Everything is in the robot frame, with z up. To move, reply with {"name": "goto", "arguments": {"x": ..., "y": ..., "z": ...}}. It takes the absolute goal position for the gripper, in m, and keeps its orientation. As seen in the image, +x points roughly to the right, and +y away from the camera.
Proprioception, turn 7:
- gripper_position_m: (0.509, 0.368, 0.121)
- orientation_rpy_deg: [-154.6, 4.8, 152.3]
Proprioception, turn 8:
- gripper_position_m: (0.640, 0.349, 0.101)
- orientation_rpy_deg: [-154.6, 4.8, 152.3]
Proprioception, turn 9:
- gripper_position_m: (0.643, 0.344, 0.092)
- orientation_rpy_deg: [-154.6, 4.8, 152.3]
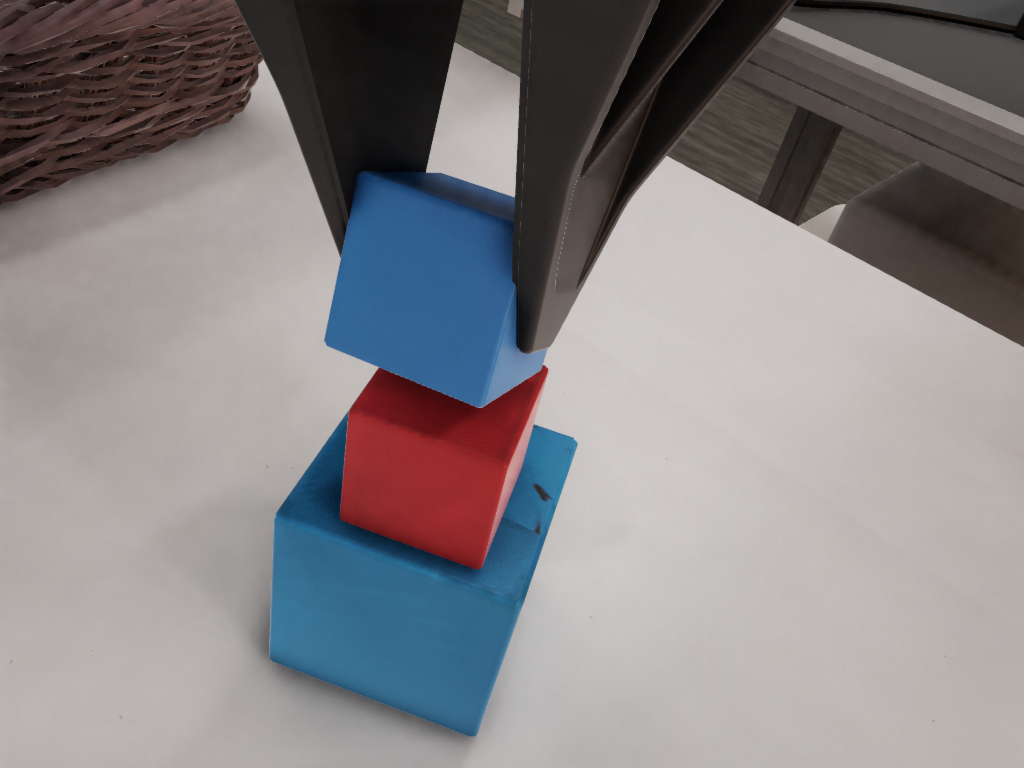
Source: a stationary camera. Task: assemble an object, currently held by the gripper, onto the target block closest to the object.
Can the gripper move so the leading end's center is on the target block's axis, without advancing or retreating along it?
{"name": "goto", "arguments": {"x": 0.647, "y": 0.345, "z": 0.092}}
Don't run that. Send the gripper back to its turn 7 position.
{"name": "goto", "arguments": {"x": 0.509, "y": 0.368, "z": 0.121}}
